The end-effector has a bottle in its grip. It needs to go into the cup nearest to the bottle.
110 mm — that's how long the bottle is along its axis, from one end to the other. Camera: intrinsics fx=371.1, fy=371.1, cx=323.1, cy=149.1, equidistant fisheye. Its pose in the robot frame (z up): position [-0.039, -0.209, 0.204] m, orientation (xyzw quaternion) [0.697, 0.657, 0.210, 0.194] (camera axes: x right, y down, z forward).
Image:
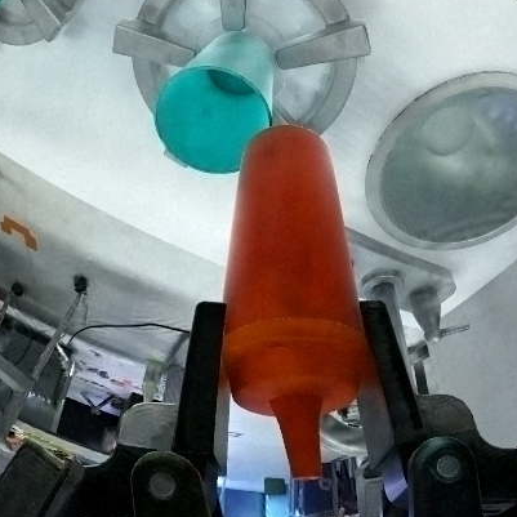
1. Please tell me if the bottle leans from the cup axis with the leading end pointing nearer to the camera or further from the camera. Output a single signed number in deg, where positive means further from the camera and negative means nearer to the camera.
-1
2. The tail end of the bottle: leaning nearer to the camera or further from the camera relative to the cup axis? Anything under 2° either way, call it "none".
none
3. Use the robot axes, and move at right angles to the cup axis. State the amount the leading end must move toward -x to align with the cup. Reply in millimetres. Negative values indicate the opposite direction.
+15.7
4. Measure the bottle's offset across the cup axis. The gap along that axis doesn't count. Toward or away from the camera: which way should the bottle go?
Toward the camera
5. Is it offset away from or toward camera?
Away
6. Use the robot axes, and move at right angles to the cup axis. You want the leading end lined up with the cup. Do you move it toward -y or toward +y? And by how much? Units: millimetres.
28.4 mm -y
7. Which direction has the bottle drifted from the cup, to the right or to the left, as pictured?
It has drifted to the right.
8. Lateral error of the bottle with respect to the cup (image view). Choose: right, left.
Right
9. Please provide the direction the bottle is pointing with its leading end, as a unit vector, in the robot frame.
[-0.03, -0.02, -1.00]
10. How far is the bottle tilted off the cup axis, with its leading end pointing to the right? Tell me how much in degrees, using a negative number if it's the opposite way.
-2
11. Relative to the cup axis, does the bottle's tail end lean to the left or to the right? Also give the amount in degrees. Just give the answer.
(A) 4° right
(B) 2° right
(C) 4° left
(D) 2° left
B
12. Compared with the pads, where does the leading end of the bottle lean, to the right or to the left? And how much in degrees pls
2° right
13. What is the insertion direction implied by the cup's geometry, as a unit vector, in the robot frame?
[0.00, 0.00, -1.00]
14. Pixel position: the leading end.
(286, 161)
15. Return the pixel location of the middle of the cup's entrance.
(211, 124)
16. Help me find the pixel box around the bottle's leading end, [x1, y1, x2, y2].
[242, 122, 331, 194]
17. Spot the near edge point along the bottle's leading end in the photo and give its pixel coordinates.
(298, 124)
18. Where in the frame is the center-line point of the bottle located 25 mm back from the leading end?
(285, 205)
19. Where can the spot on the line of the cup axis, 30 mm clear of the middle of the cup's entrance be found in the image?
(191, 170)
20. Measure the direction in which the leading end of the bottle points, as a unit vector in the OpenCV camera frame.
[-0.06, -0.57, 0.82]
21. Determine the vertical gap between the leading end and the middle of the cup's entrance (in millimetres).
5.1
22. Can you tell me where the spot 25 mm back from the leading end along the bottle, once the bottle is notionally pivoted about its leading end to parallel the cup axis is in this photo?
(283, 203)
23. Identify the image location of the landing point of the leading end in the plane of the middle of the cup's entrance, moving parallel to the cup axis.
(287, 153)
